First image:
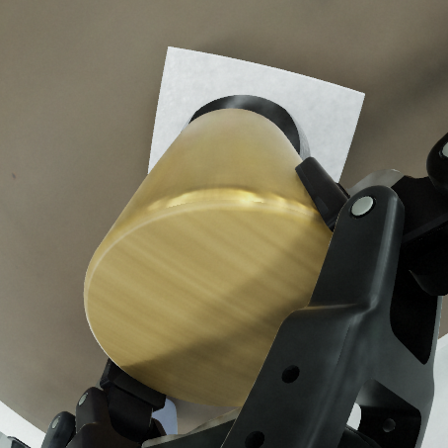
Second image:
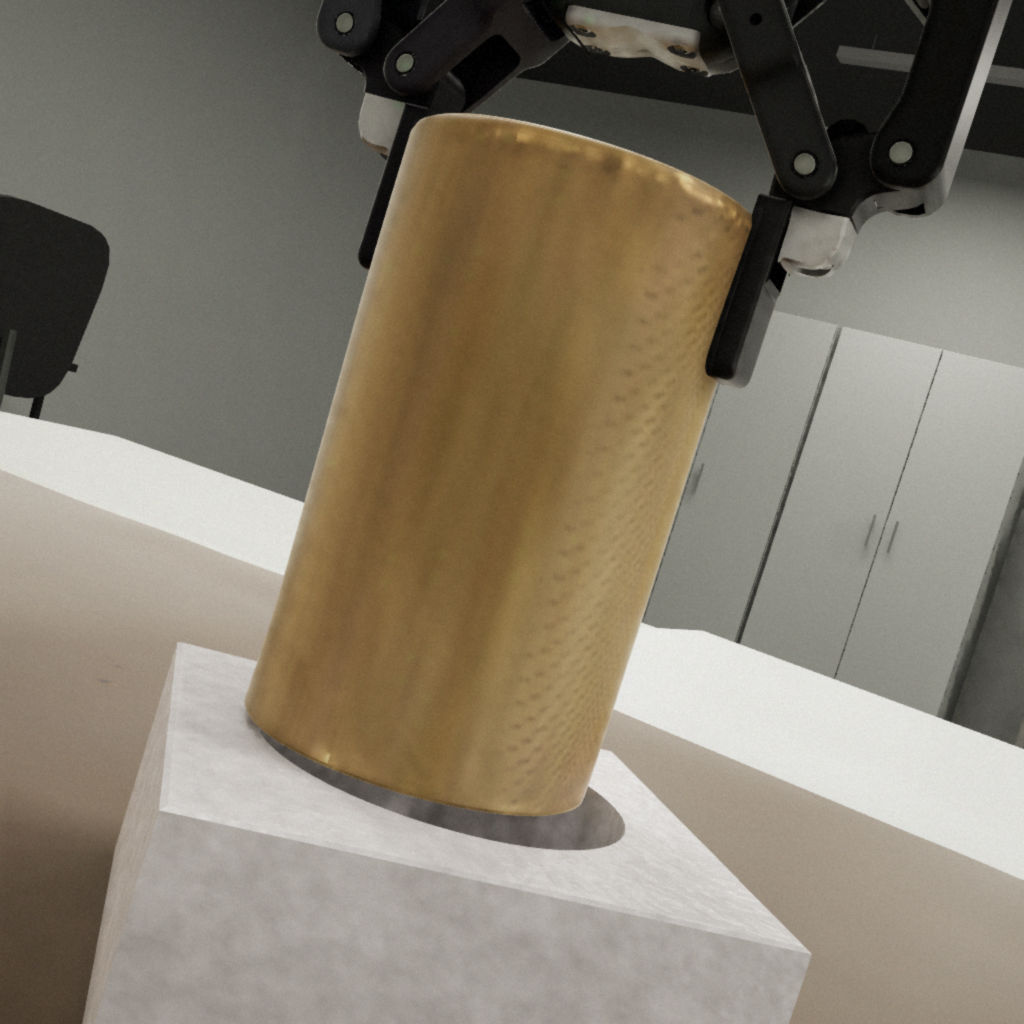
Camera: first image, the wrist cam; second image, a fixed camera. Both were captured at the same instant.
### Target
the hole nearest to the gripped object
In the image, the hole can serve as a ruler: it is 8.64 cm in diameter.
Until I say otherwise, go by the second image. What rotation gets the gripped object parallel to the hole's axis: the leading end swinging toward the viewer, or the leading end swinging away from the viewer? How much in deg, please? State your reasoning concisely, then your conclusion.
If it were straight, the gripped object would be seen about 76° from end-on
It's seen about 75° from end-on
Its tail end leans 76 - 75 = 1° toward the viewer, so its leading end points away from the viewer
Final answer: toward, 1°
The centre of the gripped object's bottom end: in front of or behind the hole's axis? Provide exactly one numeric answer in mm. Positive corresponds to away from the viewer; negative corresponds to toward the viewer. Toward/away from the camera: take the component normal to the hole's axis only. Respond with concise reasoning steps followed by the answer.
The second image: leading end at (414, 747), hole at (442, 767)
The first image: leading end at (232, 171), hole at (242, 163)
Let g be the gap along the axis, d the offset away from the second image's camera, and s the offset to the right in the second image
s ≈ -7.4 mm
In the second image it looks 2.3 mm out along the axis: 0.97 g + 0.25 d = 2.3
In the first image it looks -6.8 mm across the axis (right is positive): -0.87 d + 0.49 s = -6.8
Solving: g = 1.4 mm, d = 3.6 mm
Final answer: 3.6
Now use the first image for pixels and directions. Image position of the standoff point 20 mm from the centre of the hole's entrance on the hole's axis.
(243, 173)
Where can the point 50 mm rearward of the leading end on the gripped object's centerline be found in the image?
(231, 205)
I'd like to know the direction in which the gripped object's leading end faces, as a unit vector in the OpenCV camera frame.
[0.02, -0.36, 0.93]
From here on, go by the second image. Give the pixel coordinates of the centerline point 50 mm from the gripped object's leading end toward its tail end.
(479, 536)
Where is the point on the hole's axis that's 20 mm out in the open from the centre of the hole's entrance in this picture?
(469, 682)
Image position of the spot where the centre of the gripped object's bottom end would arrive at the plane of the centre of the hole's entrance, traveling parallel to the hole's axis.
(412, 753)
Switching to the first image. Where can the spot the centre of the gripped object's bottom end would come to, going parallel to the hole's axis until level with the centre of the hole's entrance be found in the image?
(232, 170)
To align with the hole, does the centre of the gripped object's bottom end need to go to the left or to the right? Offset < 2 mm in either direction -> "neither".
right
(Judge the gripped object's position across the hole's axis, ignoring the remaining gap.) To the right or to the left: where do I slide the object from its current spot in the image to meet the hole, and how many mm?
To the right, 6.5 mm
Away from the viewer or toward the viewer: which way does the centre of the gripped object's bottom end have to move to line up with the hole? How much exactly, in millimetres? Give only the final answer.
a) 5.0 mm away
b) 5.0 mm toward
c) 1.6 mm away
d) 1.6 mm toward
b
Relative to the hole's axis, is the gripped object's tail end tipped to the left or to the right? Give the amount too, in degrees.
right, 1°
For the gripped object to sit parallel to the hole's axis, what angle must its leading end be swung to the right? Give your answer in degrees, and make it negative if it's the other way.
1
